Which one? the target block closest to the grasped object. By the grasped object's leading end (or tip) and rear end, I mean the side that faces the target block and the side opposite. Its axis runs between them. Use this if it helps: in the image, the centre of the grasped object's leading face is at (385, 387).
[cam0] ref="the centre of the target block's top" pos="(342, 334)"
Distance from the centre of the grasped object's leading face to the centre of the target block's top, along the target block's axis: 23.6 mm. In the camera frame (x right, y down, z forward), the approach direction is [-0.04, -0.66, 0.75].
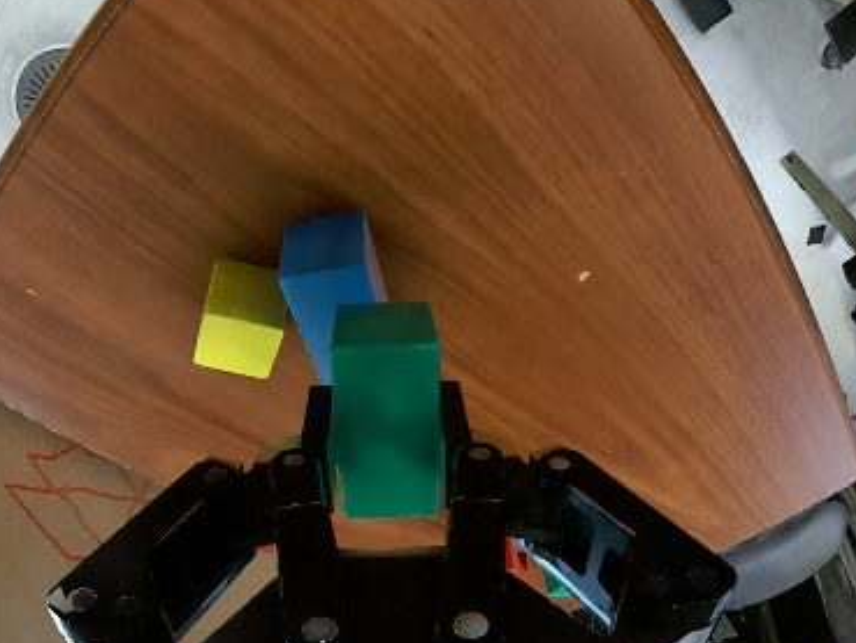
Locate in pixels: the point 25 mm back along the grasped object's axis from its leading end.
(387, 431)
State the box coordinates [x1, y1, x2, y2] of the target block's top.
[275, 263, 399, 392]
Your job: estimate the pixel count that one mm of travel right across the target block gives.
2.9
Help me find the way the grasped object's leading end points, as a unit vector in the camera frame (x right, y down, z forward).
[-0.03, -0.32, 0.95]
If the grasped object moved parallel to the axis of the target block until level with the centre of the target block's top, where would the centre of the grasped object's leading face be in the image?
(383, 333)
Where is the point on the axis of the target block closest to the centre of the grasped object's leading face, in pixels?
(341, 389)
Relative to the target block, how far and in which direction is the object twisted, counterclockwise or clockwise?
It's twisted 10° clockwise.
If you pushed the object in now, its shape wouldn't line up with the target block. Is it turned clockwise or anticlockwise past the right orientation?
It's turned clockwise past it.
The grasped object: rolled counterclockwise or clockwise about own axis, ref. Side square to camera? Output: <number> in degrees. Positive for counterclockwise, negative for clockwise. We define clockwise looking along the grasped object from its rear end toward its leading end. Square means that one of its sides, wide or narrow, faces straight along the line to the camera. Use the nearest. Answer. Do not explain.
0
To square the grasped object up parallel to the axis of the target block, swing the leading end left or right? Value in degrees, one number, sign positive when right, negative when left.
-1
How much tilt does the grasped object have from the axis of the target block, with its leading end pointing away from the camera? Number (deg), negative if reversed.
23
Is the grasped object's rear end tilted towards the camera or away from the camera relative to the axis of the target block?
Towards
